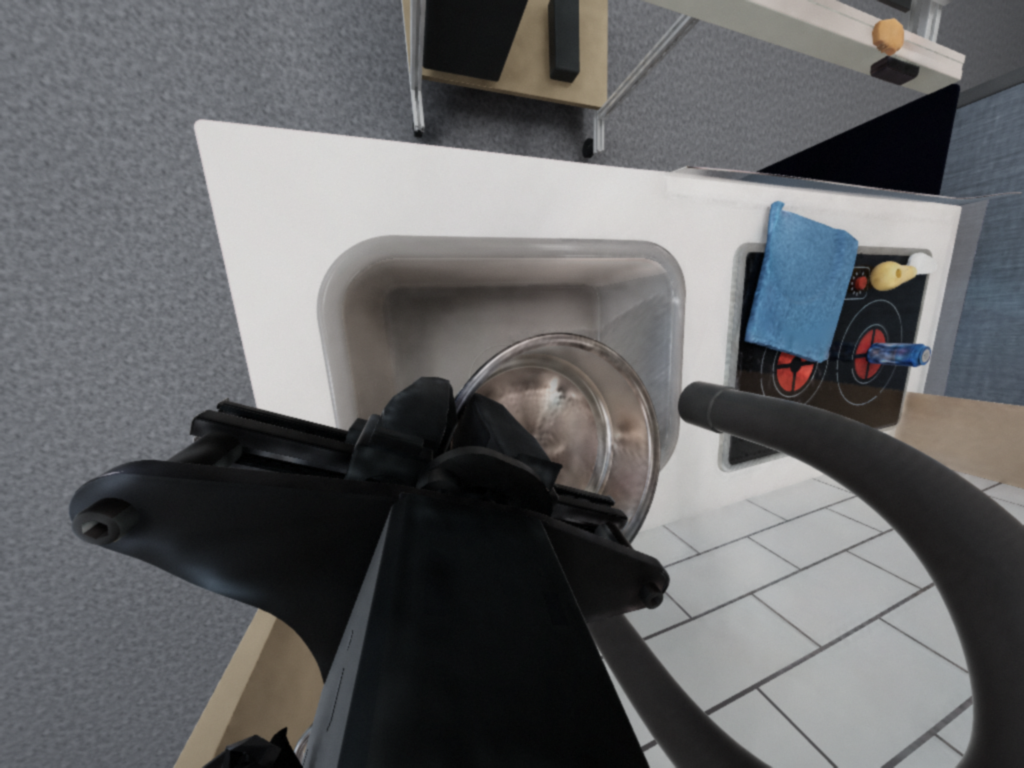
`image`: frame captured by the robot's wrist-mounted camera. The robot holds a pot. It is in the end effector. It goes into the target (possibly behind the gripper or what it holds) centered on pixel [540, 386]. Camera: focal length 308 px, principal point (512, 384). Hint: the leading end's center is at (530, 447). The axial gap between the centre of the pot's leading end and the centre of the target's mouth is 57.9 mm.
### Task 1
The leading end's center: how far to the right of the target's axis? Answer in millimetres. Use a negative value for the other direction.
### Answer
-30
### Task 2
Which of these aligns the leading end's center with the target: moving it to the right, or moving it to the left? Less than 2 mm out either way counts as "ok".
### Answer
right
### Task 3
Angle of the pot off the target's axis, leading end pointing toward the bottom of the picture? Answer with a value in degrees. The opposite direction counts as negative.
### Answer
9
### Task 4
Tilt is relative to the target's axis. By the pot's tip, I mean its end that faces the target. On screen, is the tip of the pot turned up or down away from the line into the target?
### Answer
down
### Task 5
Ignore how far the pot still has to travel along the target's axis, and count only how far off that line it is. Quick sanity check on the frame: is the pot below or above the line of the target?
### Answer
Below
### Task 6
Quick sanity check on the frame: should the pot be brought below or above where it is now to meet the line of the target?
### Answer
Above
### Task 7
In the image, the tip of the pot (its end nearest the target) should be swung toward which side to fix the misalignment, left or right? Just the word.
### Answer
right
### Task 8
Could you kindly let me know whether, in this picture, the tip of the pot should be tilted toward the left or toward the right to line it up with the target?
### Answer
The tip should be tilted toward the right.
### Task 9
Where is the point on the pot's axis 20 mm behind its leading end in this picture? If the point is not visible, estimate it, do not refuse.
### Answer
(552, 457)
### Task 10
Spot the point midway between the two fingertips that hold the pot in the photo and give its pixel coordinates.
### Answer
(449, 414)
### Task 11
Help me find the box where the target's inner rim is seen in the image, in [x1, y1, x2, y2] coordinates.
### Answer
[327, 250, 680, 540]
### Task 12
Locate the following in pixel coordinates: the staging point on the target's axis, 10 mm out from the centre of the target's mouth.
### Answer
(546, 388)
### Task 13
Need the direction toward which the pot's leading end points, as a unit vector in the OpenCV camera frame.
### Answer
[-0.40, -0.01, 0.92]
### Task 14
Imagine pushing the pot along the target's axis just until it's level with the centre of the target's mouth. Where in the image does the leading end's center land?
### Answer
(497, 415)
